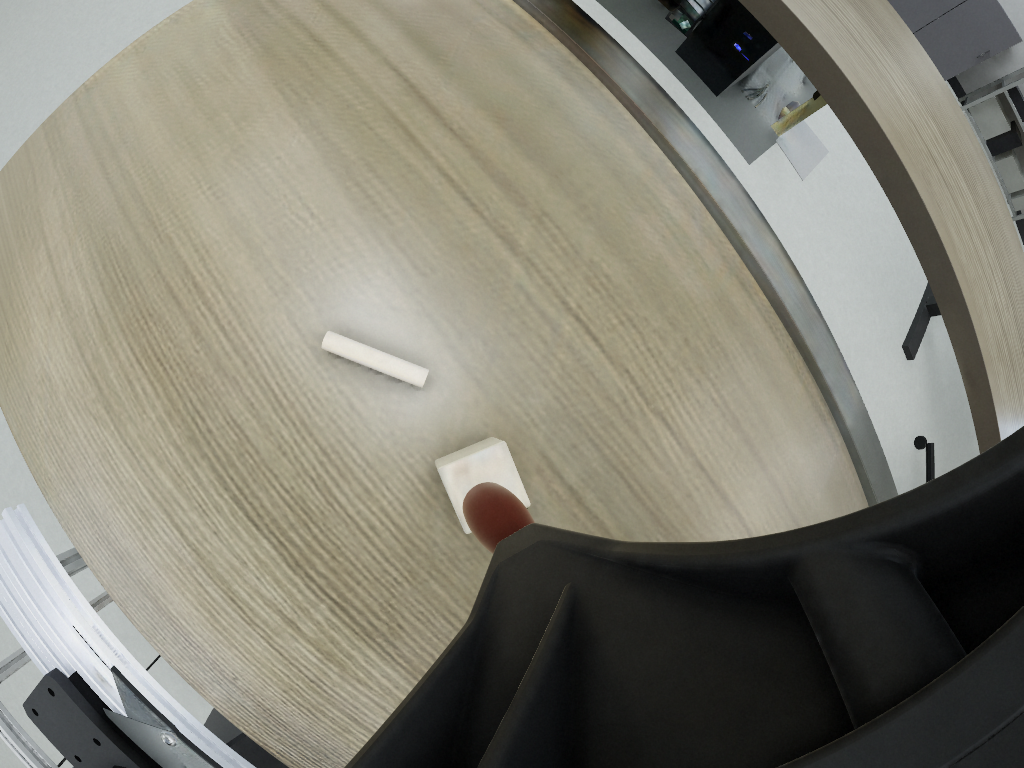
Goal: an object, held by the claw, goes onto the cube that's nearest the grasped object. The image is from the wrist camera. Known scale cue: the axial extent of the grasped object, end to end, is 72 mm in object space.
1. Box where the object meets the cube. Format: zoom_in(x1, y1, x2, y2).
zoom_in(360, 390, 560, 590)
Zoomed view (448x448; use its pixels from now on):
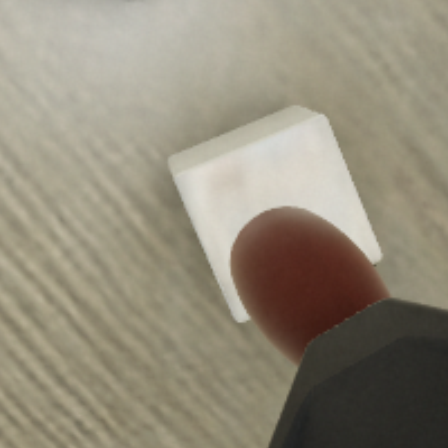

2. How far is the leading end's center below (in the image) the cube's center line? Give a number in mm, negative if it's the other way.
2.5

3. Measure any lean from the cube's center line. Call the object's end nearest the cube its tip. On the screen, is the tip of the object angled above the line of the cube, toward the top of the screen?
Yes

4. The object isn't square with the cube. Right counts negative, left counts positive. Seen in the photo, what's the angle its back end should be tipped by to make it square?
4°

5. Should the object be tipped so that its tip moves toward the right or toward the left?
Its tip should move toward the right.
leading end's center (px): [283, 257]
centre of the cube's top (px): [281, 221]
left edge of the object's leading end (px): [227, 261]
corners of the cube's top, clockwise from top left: [172, 177], [326, 113], [386, 260], [237, 326]
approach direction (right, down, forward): [-0.22, 0.04, 0.97]
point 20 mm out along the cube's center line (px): [302, 245]
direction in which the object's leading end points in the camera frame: [-0.29, -0.05, 0.95]
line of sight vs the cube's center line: 14°
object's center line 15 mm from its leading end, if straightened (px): [300, 280]
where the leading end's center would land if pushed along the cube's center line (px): [266, 235]
